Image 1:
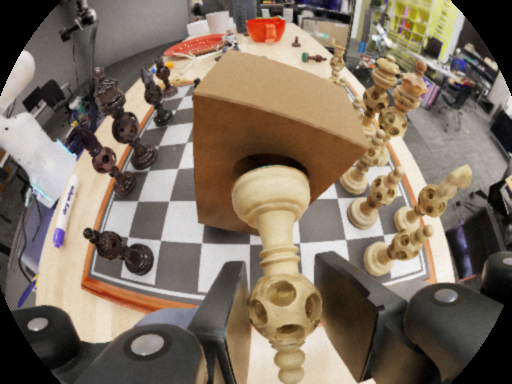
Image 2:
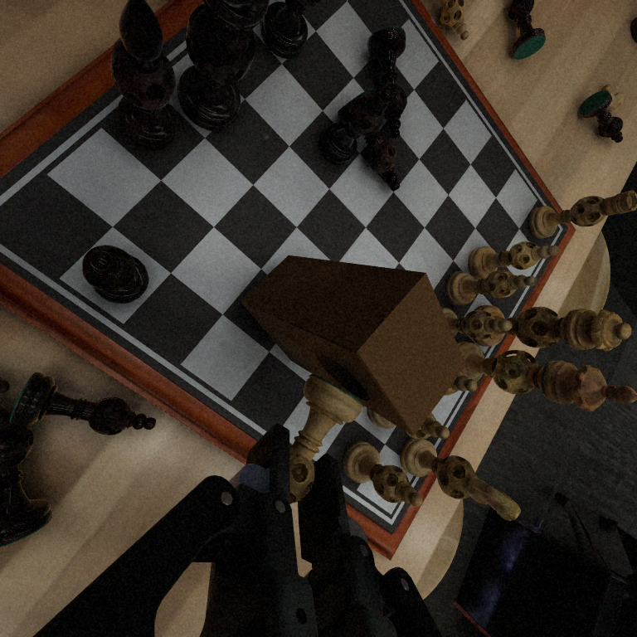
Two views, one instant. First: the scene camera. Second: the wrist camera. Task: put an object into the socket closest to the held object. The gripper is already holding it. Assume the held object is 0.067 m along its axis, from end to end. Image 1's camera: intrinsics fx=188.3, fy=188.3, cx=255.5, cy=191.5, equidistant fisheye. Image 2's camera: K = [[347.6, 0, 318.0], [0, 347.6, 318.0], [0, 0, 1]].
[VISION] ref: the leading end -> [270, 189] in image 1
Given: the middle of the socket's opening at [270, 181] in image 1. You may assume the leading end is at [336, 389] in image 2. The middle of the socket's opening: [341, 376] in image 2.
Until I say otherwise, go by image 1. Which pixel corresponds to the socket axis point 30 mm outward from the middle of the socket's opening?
[262, 253]
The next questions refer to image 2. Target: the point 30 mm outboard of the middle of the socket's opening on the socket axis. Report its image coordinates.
[299, 425]
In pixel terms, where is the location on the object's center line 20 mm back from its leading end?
[315, 428]
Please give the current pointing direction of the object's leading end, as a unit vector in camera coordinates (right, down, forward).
[0.50, -0.83, 0.25]
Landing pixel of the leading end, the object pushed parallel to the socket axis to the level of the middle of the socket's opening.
[346, 378]
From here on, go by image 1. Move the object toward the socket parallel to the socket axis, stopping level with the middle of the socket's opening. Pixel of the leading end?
[271, 175]
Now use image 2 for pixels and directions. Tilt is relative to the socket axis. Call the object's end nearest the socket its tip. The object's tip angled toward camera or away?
toward
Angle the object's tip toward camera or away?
away
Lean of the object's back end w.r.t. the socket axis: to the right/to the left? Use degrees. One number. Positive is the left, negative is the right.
-12
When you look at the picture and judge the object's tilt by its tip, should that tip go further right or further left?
The tip should go further right.
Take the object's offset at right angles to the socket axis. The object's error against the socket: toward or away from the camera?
Toward
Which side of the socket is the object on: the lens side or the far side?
the lens side
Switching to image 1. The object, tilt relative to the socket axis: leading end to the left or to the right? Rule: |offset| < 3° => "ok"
left
